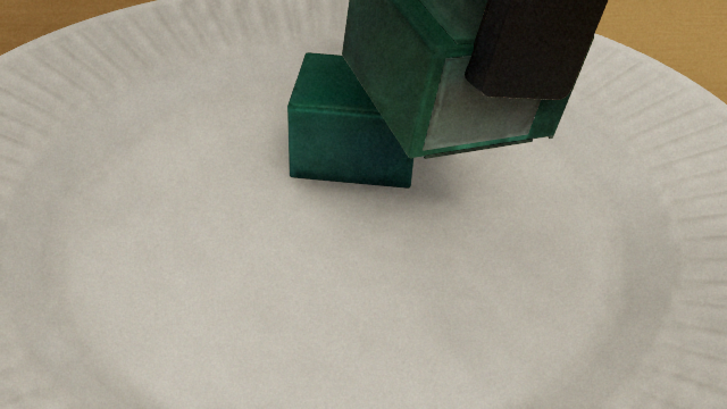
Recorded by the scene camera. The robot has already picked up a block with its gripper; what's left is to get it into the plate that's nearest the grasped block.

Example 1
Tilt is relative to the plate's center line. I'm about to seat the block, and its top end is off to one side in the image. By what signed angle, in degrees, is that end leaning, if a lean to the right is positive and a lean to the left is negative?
6°
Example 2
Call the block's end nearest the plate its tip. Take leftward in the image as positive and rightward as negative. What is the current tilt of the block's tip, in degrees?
6°
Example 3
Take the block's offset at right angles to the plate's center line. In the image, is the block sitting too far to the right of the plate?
Yes
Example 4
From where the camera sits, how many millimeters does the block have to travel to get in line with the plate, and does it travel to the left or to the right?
22.2 mm, to the left
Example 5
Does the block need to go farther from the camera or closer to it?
Closer to the camera, by 6.4 mm.
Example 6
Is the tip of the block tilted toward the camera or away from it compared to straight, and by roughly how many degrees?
Away from the camera, 4°
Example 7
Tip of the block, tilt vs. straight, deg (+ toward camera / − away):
-4°
